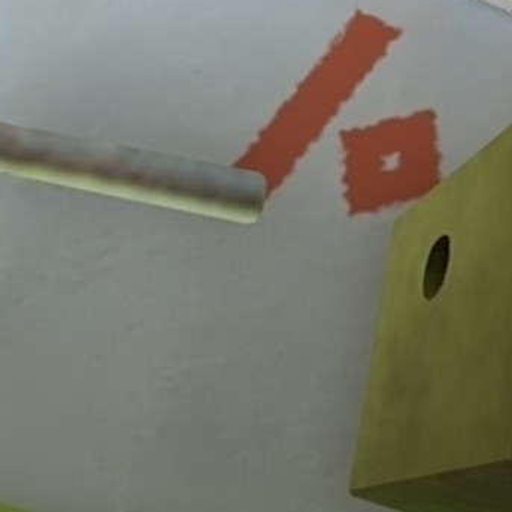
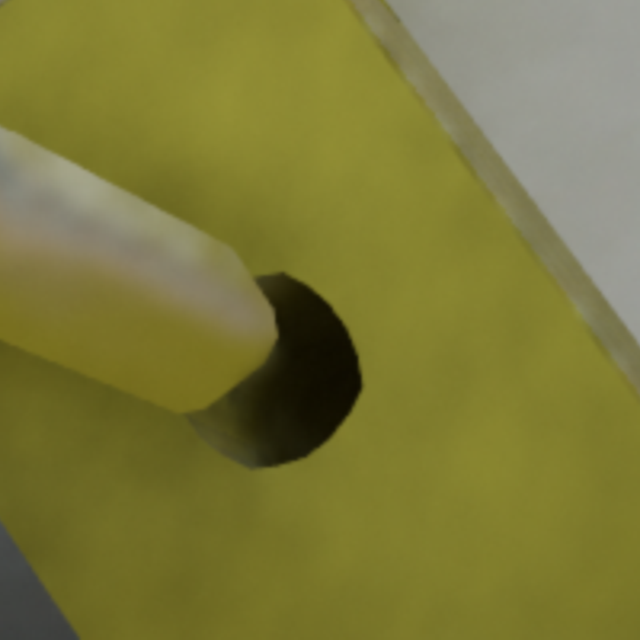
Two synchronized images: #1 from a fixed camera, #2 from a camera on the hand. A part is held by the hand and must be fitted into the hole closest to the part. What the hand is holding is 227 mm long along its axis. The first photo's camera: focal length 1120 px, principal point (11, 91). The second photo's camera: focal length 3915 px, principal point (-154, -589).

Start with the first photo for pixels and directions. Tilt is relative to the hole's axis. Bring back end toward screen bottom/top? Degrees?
Toward screen top, 4.6°

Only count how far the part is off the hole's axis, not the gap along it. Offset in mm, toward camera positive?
1.5 mm

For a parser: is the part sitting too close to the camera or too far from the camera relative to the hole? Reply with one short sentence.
It is too close to the camera.

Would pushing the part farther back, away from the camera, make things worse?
No

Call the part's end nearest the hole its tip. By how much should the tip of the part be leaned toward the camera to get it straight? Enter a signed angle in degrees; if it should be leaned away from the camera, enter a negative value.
-2.3°

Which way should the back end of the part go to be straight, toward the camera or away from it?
Toward the camera, by 2.3°.

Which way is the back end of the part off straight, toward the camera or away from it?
Away from the camera, by 2.3°.

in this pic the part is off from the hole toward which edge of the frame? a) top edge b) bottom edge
a

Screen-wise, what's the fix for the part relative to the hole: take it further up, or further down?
Take it further down on the screen.

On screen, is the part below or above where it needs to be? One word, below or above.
above
